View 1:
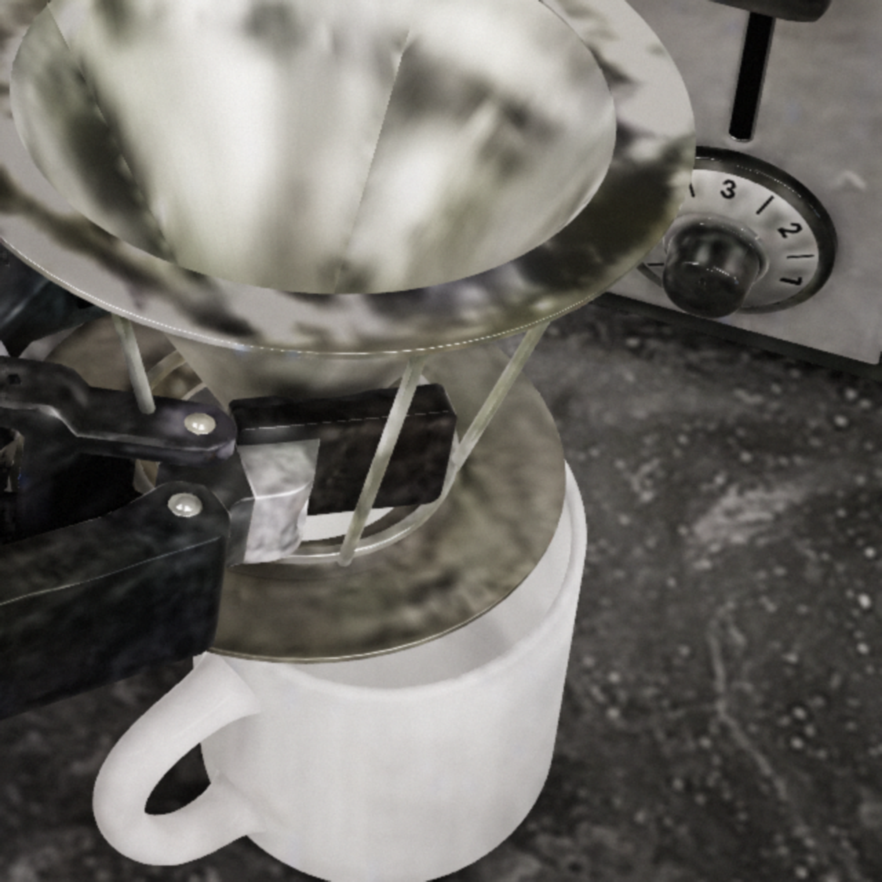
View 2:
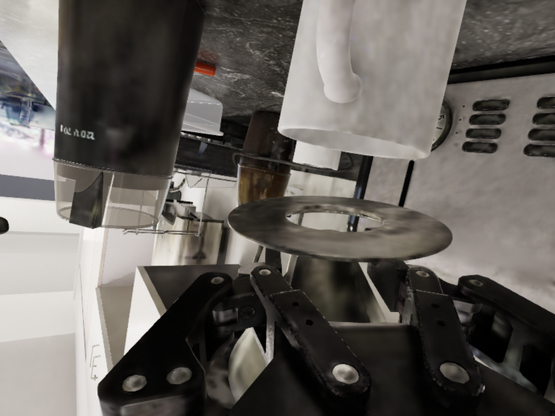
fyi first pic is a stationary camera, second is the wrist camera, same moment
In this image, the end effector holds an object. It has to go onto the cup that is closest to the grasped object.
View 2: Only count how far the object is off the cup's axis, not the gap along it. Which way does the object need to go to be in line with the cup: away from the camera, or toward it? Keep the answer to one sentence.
It needs to go away from the camera.
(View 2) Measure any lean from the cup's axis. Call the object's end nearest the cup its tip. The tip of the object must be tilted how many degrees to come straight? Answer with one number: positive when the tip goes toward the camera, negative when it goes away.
-9°
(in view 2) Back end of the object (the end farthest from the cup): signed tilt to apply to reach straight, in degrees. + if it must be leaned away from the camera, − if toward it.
-9°
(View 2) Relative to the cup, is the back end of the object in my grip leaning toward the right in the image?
Yes
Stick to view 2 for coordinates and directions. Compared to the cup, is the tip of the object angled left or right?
Left.
